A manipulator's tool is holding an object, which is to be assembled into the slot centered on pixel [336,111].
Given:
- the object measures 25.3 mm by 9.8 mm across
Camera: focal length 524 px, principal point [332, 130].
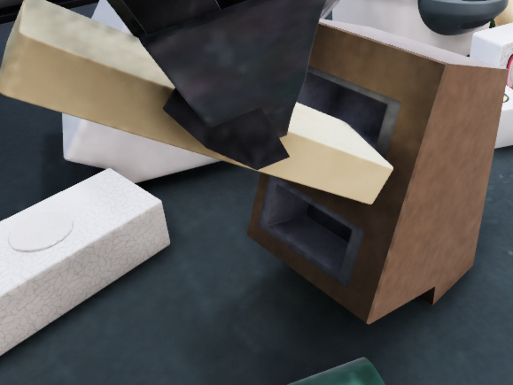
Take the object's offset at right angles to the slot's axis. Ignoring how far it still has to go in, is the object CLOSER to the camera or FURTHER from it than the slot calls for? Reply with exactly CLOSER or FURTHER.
CLOSER
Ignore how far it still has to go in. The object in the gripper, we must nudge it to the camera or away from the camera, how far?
Away from the camera, 12 mm.
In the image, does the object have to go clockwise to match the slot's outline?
No.
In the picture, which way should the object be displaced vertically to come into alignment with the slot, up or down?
Up
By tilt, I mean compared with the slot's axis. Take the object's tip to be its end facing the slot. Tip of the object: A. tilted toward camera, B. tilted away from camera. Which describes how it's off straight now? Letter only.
A
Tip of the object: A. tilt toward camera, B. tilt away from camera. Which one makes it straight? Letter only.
B
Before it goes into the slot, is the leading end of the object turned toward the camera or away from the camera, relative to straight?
toward
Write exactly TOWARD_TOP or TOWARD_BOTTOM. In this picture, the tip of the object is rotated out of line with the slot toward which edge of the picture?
TOWARD_BOTTOM
